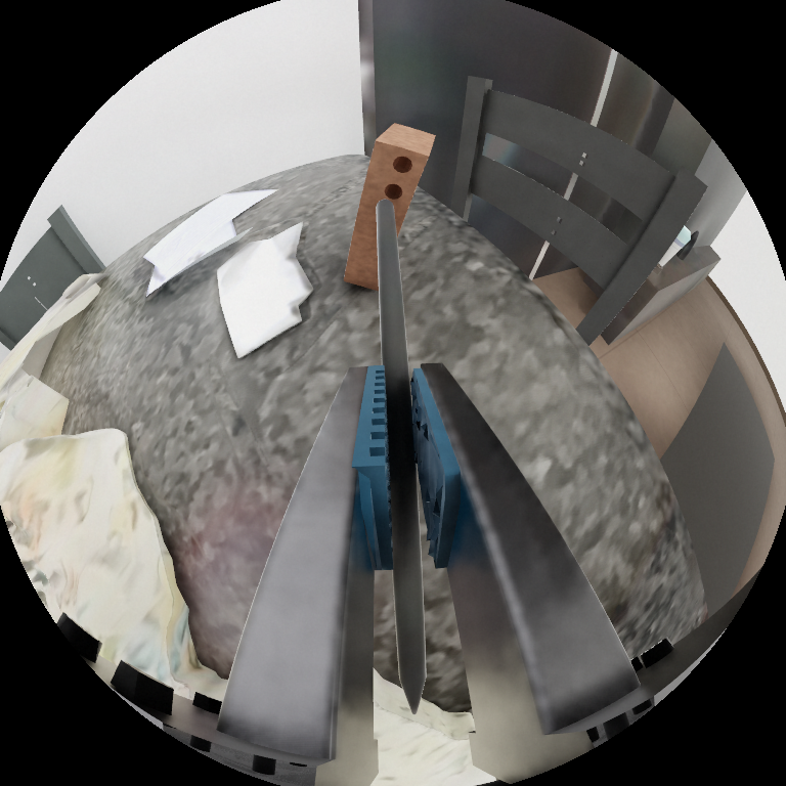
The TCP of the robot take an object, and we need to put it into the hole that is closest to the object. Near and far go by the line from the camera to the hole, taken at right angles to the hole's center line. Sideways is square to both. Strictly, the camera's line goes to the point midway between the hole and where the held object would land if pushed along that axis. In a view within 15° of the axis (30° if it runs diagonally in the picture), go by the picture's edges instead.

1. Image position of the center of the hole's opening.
(393, 191)

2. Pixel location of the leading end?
(384, 204)

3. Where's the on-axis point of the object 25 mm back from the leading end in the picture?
(387, 239)

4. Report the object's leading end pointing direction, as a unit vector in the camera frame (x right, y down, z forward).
[-0.05, -0.95, 0.31]

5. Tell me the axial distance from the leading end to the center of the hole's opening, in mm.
20.0 mm

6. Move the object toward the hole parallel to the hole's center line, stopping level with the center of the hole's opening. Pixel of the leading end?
(392, 187)

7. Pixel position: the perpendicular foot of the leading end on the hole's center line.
(385, 208)

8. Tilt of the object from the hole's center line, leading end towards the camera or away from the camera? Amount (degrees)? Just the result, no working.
towards, 1.3 degrees

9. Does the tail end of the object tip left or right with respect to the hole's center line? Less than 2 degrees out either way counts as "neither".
right

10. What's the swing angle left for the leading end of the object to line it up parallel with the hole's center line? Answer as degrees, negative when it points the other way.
-14.7
